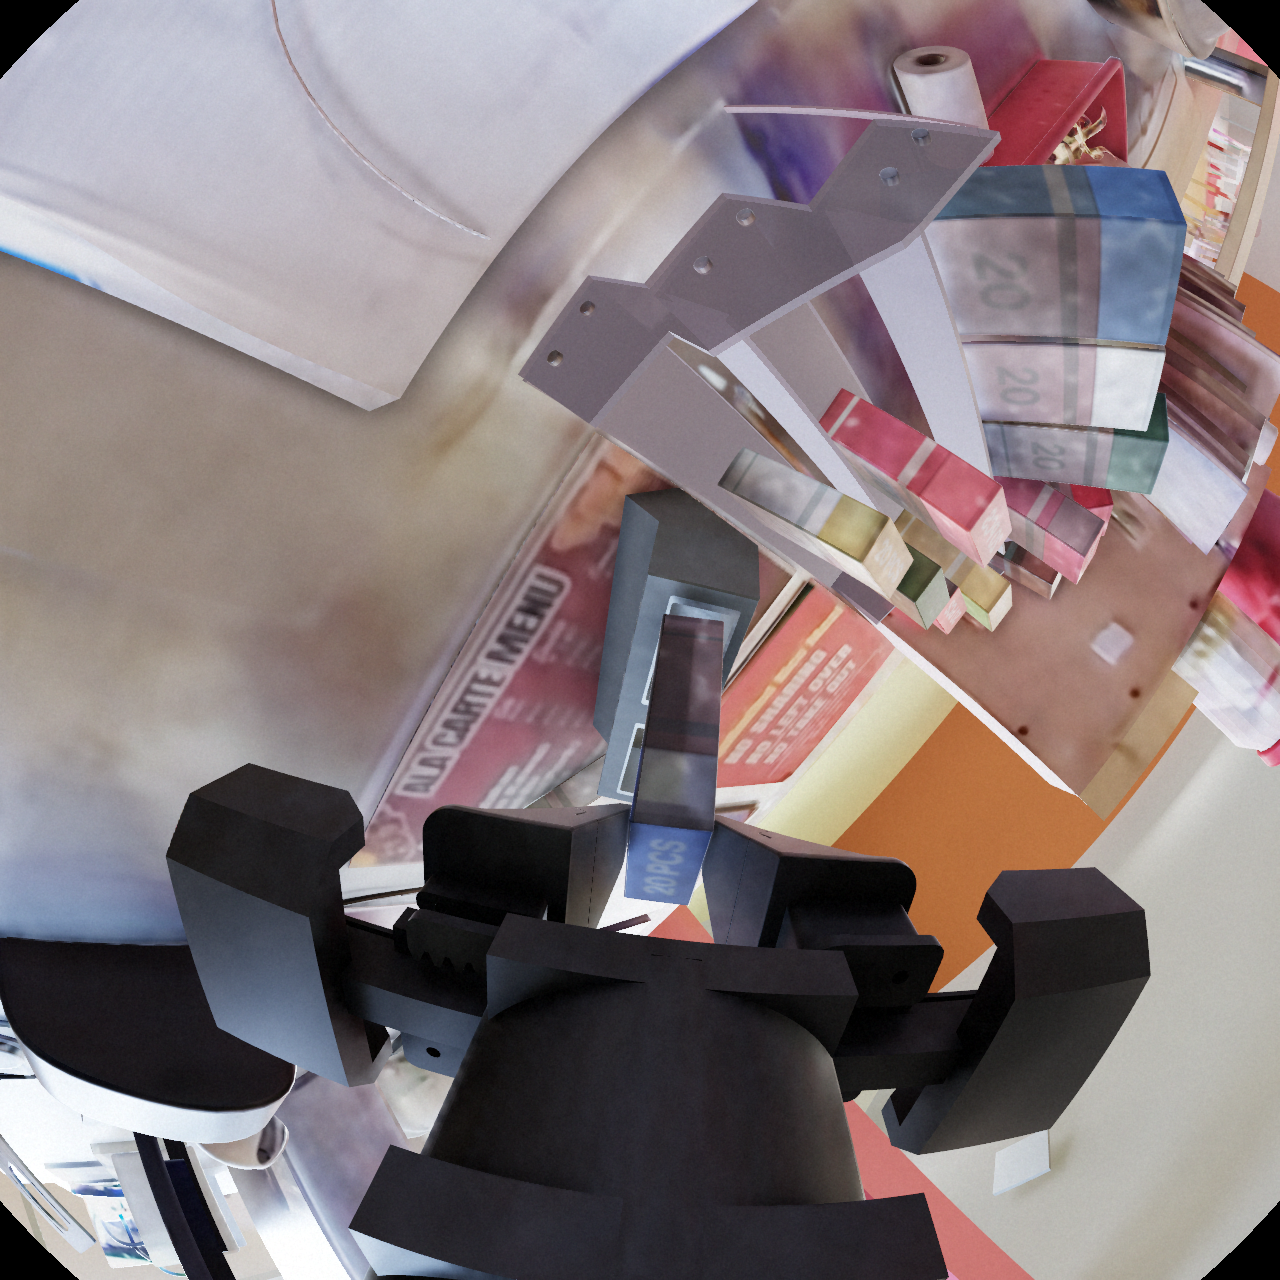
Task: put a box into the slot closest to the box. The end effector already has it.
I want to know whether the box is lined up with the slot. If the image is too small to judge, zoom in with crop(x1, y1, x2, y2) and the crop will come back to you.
crop(530, 510, 950, 930)
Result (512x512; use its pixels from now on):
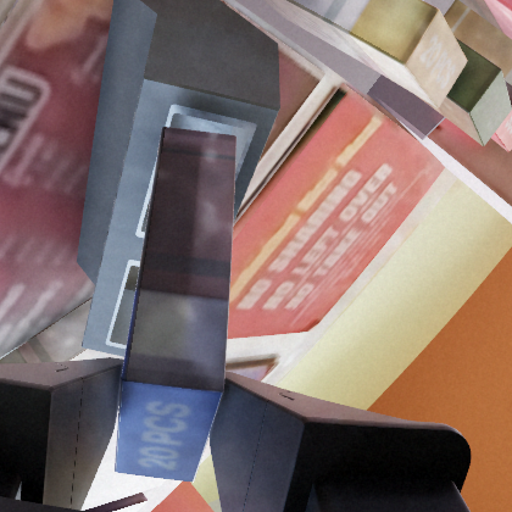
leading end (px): (189, 194)
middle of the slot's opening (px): (191, 185)
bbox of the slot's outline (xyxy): [140, 112, 250, 246]
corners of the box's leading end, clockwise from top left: (161, 125), (237, 135), (213, 253), (149, 245)
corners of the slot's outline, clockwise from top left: (173, 112), (250, 130), (206, 246), (140, 231)
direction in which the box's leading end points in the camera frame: [0.13, -0.67, 0.73]
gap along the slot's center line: 8 mm
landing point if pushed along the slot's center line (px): (192, 177)

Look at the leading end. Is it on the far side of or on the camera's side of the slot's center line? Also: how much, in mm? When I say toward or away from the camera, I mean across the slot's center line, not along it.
3 mm to the camera's side

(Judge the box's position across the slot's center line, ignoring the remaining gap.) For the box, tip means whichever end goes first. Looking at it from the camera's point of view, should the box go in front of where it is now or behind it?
behind

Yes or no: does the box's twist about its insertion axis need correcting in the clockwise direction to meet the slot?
Yes

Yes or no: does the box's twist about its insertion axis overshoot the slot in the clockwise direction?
No

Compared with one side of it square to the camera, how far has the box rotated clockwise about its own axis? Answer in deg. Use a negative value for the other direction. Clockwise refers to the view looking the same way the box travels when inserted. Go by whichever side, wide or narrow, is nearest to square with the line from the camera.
2

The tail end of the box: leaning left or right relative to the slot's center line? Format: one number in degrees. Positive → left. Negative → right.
-1
